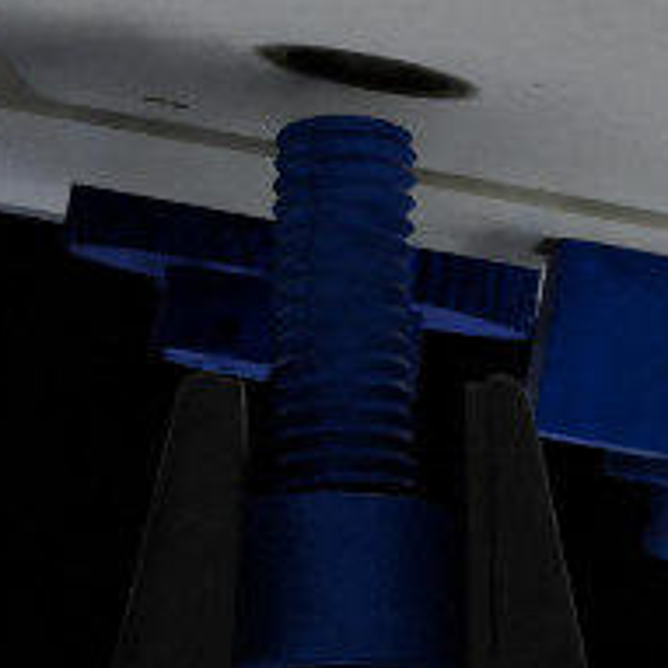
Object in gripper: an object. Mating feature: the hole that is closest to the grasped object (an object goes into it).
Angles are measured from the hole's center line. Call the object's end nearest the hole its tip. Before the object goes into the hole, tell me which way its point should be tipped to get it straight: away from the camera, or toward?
Toward
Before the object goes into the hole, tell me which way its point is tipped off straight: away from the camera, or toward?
Away
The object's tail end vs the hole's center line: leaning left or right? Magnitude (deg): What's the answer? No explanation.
Right, 10.2 deg
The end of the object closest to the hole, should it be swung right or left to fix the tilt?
It should be swung right.
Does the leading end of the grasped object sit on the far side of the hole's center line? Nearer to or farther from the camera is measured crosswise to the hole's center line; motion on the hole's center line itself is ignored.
Yes
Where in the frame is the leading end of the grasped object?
(345,136)
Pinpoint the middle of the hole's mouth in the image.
(366,71)
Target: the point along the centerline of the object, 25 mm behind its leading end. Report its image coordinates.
(347,611)
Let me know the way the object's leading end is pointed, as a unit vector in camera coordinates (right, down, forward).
[0.00, -0.88, 0.47]
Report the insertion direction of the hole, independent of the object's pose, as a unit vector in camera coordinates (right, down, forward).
[0.18, -0.94, 0.29]
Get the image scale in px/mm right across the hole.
18.2
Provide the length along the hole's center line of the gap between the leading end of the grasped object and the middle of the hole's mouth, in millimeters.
3.4 mm
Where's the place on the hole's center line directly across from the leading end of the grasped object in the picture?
(355,132)
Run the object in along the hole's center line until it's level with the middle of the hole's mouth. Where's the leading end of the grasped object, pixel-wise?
(356,76)
